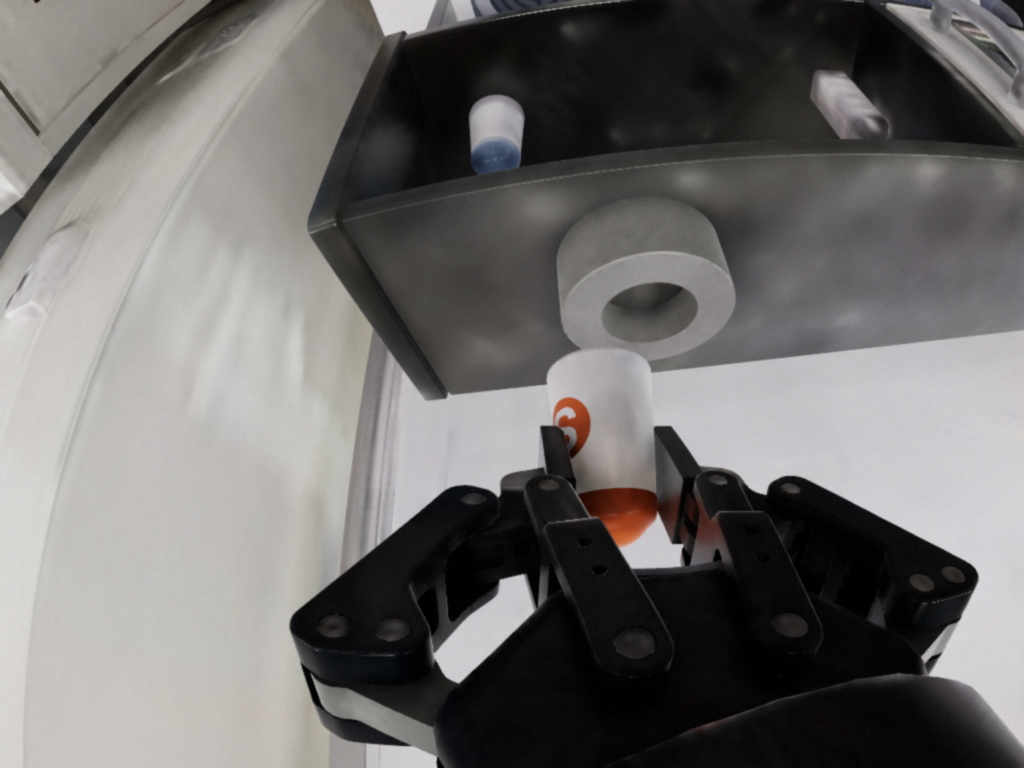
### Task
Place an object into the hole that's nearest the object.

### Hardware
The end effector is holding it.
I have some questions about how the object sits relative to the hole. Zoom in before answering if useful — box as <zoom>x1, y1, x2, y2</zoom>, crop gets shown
<zoom>430, 200, 840, 610</zoom>
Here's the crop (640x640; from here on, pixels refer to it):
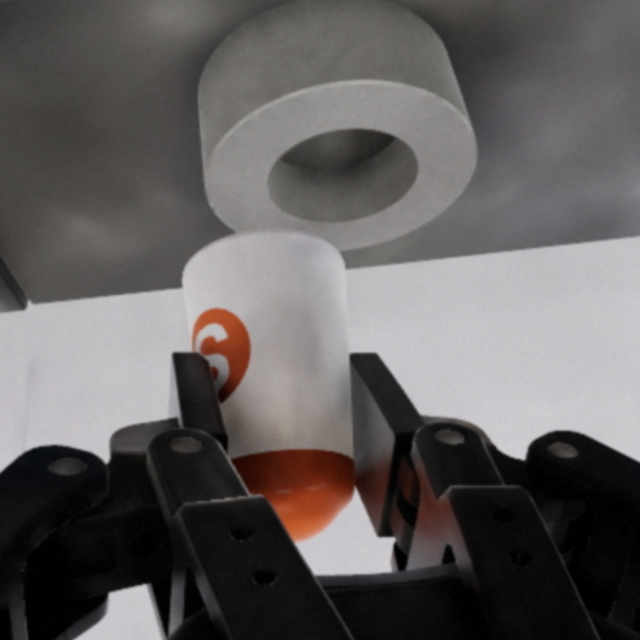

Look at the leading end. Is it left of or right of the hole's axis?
left

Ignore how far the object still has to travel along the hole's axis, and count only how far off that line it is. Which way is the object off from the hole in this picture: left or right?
left

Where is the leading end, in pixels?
(262, 268)

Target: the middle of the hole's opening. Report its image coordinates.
(343, 178)

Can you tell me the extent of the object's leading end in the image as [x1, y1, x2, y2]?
[182, 224, 342, 306]

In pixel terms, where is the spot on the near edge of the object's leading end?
(252, 226)

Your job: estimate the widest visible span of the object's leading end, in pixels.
161 px

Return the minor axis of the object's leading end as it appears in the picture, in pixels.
80 px

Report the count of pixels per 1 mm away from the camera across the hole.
2.5

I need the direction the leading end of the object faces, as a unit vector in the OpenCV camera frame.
[-0.01, -0.88, 0.48]

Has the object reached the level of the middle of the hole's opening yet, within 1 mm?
no

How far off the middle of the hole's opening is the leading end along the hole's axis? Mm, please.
23.6 mm

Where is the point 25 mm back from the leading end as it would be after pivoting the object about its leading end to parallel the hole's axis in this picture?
(273, 373)

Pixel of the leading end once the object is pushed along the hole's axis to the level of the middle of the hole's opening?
(253, 182)
